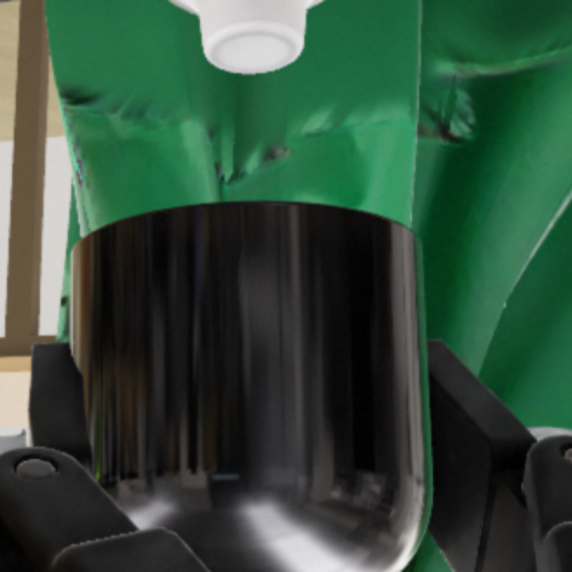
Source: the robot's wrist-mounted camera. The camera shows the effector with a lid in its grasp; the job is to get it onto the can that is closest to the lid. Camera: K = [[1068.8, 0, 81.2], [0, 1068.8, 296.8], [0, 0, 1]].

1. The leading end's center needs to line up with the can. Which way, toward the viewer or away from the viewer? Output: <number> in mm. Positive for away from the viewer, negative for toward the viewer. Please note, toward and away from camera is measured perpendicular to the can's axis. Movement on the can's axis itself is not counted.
-7

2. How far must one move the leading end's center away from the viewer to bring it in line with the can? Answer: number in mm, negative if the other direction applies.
-7

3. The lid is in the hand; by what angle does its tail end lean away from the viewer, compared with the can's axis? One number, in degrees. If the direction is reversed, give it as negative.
1.0

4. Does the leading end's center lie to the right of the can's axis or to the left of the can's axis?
left
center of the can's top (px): (253, 53)
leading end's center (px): (242, 257)
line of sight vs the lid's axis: 73.5 deg
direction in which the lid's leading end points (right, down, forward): [0.02, -0.97, 0.25]
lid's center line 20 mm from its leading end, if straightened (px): (244, 384)
